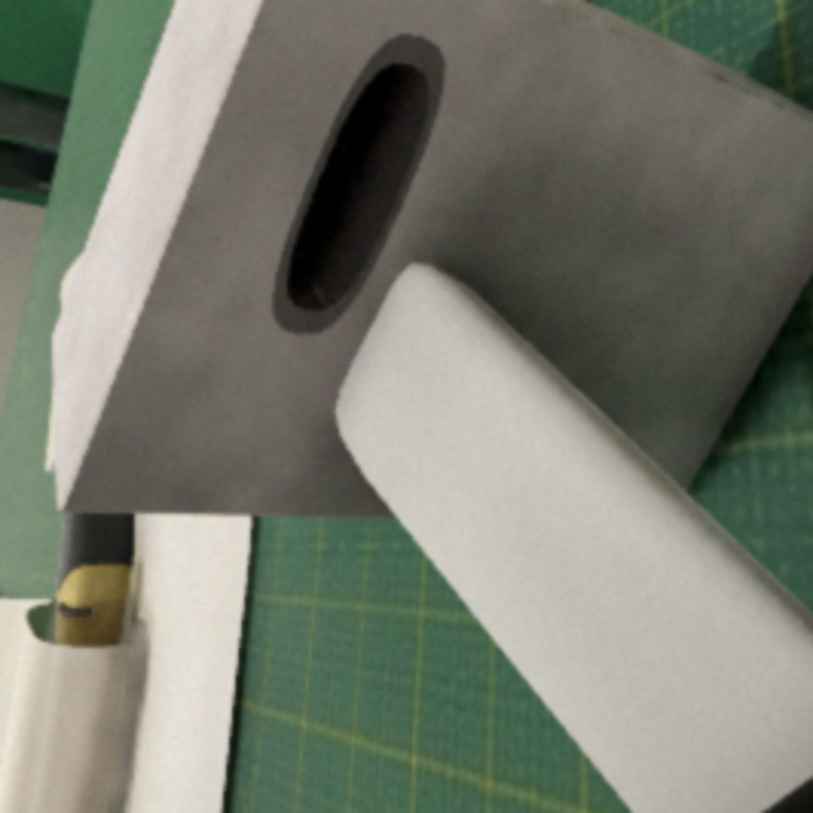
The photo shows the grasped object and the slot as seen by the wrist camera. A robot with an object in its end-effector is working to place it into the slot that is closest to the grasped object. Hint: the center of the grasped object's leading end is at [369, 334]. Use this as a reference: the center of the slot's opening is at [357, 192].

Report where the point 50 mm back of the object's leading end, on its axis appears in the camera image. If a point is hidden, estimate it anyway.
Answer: [741, 742]
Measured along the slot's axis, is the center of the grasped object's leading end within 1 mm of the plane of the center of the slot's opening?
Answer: yes
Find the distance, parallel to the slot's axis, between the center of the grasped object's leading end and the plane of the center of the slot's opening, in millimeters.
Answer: 0.8 mm
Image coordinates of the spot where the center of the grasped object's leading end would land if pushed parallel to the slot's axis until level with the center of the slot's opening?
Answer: [367, 330]
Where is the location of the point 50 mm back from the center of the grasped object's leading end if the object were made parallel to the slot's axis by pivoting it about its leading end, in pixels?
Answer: [606, 788]
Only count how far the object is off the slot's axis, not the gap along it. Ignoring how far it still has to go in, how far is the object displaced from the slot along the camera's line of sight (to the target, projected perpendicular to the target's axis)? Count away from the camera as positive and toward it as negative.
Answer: +15.2 mm
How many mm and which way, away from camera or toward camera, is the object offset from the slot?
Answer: 15.2 mm away from the camera.
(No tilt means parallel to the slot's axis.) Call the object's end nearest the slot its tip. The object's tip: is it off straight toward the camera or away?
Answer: Toward, by 19.4°.
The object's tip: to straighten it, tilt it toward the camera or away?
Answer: Away, by 19.4°.
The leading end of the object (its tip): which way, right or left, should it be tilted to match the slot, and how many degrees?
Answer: Right, 11.2°
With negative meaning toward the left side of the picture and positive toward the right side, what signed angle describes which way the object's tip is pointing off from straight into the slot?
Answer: -11.2°
